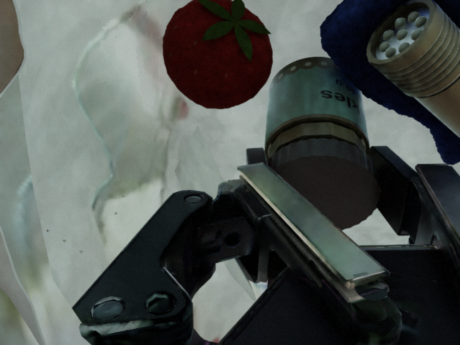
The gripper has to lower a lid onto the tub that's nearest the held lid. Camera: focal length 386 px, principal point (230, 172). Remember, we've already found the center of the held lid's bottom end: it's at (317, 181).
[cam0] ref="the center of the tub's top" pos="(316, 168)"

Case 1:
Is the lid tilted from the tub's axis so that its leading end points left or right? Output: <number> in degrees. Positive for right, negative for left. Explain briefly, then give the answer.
Leading end at (317, 181)
10 mm back along its center line: (318, 198)
If it were straight, that would be at (318, 200)
The difference has a component of 0.1 px left
At about 2.49 px/mm, that's 0.1 / 2.49 = 0.0 mm
Its rear end leans asin(0.0 / 10) = 0° that way
So: 0
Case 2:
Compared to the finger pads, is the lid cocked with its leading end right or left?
right
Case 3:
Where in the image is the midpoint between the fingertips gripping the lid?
(313, 166)
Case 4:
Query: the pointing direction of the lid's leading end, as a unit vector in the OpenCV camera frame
[0.13, -0.71, 0.69]
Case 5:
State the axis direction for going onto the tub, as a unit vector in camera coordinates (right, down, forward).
[0.11, -0.78, 0.61]
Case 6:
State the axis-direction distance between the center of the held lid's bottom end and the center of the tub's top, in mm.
7.7 mm
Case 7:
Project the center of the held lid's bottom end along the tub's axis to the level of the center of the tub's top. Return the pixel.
(317, 167)
